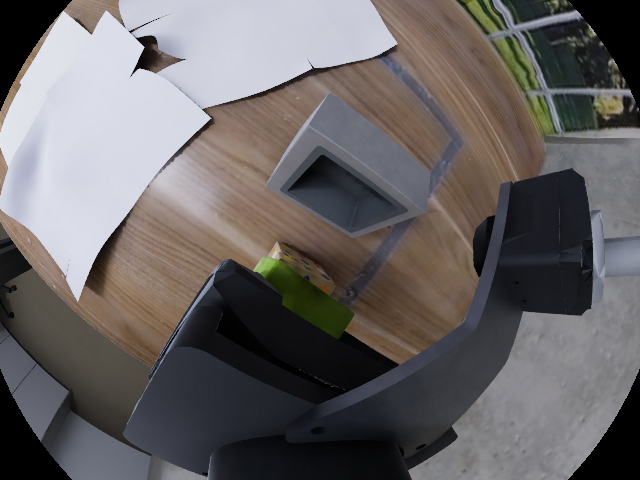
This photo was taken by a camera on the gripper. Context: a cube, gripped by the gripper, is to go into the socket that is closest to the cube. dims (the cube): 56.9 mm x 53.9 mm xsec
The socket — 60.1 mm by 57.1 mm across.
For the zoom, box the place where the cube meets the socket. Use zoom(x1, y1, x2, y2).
zoom(170, 90, 450, 370)
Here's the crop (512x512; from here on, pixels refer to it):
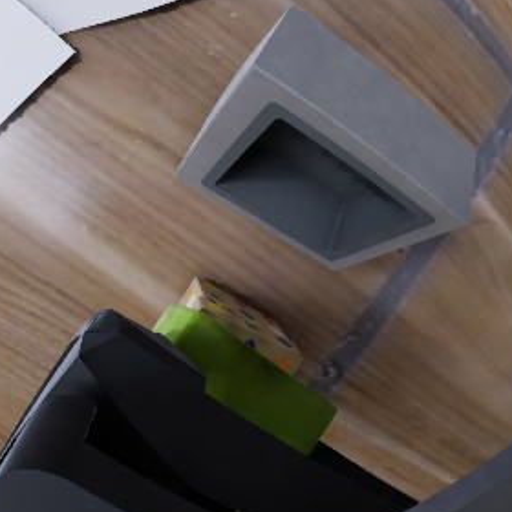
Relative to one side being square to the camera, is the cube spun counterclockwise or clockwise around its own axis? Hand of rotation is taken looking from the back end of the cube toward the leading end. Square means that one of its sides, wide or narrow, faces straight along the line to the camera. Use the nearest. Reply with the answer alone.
clockwise
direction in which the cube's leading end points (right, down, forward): [0.55, -0.80, 0.24]
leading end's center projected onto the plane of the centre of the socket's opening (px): (299, 216)
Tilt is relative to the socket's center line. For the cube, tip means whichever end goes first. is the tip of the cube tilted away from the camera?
no
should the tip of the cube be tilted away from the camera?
yes
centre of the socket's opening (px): (308, 198)
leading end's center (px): (247, 351)
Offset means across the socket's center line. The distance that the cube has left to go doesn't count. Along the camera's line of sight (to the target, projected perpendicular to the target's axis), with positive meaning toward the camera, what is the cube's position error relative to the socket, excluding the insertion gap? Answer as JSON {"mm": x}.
{"mm": -14.8}
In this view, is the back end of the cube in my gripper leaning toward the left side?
Yes
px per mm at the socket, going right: 2.7
